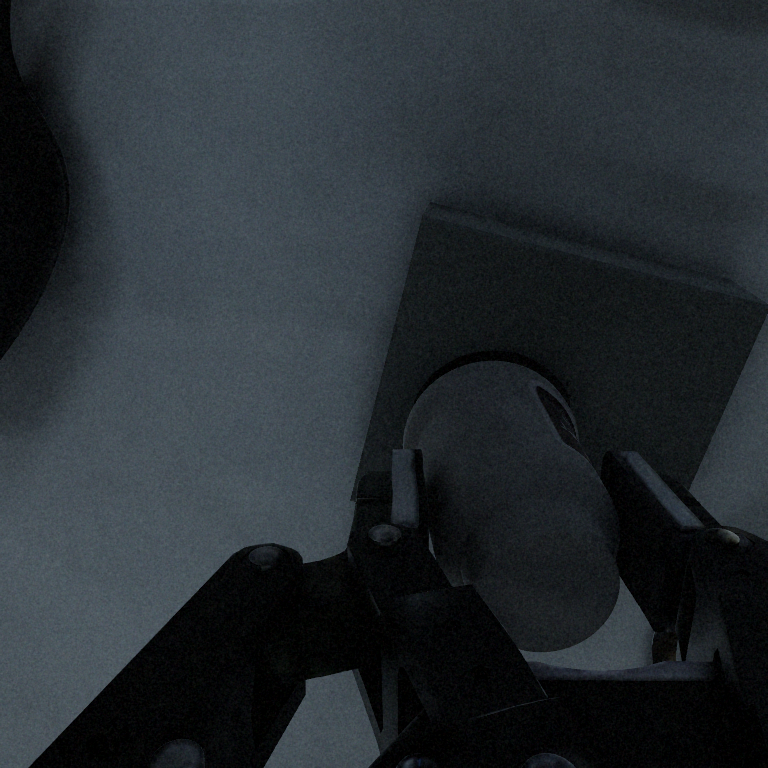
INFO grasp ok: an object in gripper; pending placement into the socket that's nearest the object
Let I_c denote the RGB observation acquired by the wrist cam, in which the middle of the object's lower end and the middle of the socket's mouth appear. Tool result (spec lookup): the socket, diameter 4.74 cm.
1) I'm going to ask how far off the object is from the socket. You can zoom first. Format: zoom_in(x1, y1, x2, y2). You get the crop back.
zoom_in(290, 190, 740, 640)
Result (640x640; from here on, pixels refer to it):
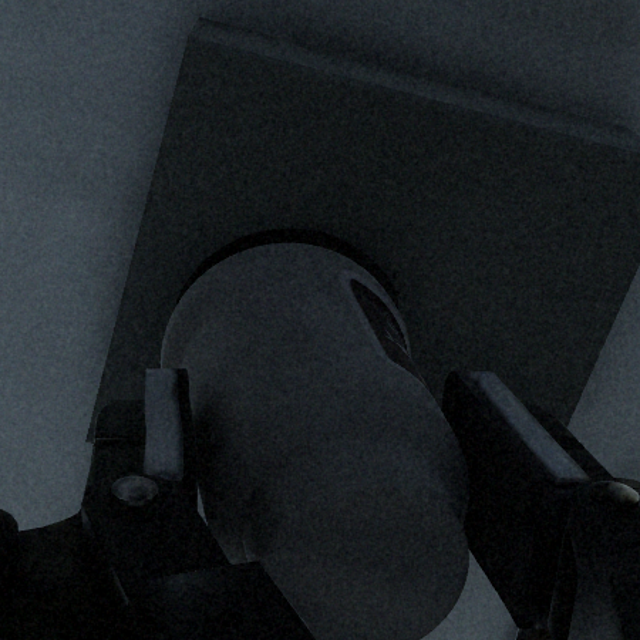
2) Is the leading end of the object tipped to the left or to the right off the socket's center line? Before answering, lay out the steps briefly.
Leading end at x=280, y=357
50 mm back along its center line: x=328, y=489
If it were straight, that would be at x=284, y=500
The difference has a component of 44.7 px to the right
At about 7.06 px/mm, that's 44.7 / 7.06 = 6.3 mm
Its tail end leans asin(6.3 / 50) = 7° that way, so its leading end points to the left
Answer: Left
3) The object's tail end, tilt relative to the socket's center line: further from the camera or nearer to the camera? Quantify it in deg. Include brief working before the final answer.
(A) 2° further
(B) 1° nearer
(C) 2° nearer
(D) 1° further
If it were straight, the object would be seen about 24° from end-on
It's seen about 23° from end-on
Its tail end leans 24 - 23 = 1° nearer to the camera, so its leading end points further from the camera
Answer: B
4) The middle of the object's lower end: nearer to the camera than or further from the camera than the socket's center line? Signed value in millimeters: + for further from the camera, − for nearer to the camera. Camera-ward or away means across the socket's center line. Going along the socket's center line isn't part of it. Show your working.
Leading end at x=280, y=357, socket at x=286, y=340
Gap along the axis ≈ 13.0 mm
Pushed straight in, it lands at x=280, y=330
Its miss has a component of 10.1 px nearer to the camera
Scale that way ≈ 4.59 px/mm
Offset = 10.1 / 4.59 = 2.2 mm
Answer: -2.2
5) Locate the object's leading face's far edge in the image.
x=284, y=466
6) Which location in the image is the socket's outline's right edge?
x=407, y=338
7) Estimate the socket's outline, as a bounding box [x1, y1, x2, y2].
[169, 228, 405, 444]
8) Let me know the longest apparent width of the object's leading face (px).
243
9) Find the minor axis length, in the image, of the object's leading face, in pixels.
222
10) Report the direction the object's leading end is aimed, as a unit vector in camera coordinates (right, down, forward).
[0.00, -0.30, 0.95]
